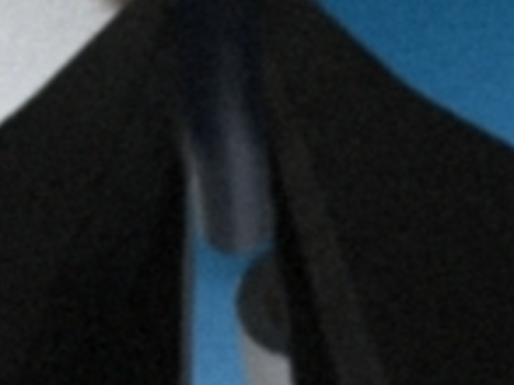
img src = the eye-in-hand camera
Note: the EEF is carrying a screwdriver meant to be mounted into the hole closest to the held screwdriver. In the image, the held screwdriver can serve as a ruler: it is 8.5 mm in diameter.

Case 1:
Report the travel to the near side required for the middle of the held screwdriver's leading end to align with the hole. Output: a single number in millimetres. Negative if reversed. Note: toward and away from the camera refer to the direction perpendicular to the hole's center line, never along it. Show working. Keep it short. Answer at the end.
Leading end at (237, 229), hole at (304, 298)
Gap along the axis ≈ 11.0 mm
Pushed straight in, it lands at (243, 275)
Its miss has a component of 27.4 px to the far side
Scale that way ≈ 7.07 px/mm
Offset = 27.4 / 7.07 = 3.9 mm
Final answer: +3.9

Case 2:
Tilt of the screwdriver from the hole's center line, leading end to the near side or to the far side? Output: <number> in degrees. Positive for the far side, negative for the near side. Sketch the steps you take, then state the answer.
If it were straight, the screwdriver would be seen about 32° from end-on
It's seen about 33° from end-on
Its tail end leans 33 - 32 = 1° to the far side, so its leading end points to the near side
Final answer: -1

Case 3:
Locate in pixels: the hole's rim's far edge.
(300, 263)

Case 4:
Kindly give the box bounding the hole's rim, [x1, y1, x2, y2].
[263, 263, 344, 333]

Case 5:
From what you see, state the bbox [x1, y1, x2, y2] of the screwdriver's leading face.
[199, 199, 274, 261]

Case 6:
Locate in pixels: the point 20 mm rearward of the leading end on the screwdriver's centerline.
(227, 119)

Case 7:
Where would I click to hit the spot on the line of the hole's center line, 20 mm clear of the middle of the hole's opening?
(302, 211)

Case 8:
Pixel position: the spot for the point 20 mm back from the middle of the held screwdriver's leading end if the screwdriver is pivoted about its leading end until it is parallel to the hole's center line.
(223, 123)

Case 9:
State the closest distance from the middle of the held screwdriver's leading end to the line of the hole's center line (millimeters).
8.2
